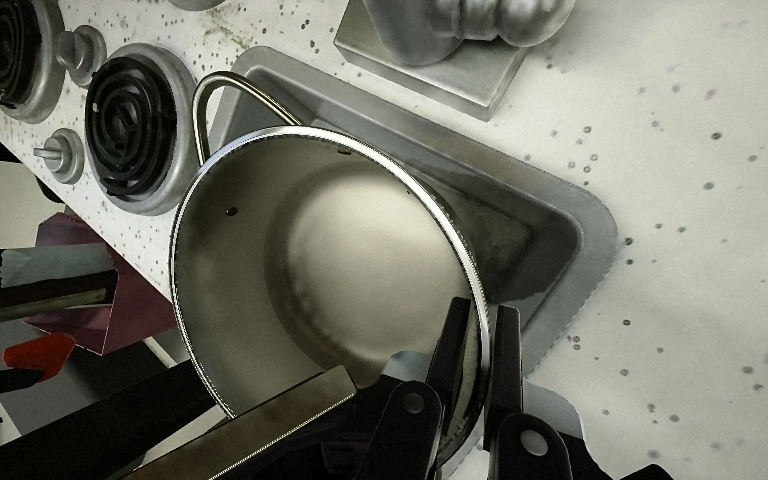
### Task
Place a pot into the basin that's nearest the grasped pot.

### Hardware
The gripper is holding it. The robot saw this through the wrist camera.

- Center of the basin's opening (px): [329, 250]
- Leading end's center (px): [367, 272]
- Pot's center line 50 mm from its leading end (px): [311, 309]
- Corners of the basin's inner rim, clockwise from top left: [248, 60], [598, 230], [422, 470], [180, 262]
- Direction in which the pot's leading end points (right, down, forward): [0.38, -0.18, 0.91]
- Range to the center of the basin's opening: 17.8 cm
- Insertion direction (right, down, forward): [0.36, -0.07, 0.93]
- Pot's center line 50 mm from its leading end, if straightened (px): [313, 295]
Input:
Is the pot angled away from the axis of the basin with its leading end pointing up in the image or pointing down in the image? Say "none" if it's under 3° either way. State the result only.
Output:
Up
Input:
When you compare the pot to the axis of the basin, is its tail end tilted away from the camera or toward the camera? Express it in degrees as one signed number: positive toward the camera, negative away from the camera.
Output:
-3.5
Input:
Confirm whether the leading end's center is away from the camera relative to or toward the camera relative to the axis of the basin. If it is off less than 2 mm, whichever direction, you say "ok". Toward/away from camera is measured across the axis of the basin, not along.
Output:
Toward
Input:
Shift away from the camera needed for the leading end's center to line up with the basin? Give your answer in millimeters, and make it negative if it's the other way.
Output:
27.2
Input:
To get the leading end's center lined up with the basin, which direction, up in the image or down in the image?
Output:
Up
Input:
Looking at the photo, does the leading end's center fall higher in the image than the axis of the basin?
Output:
No
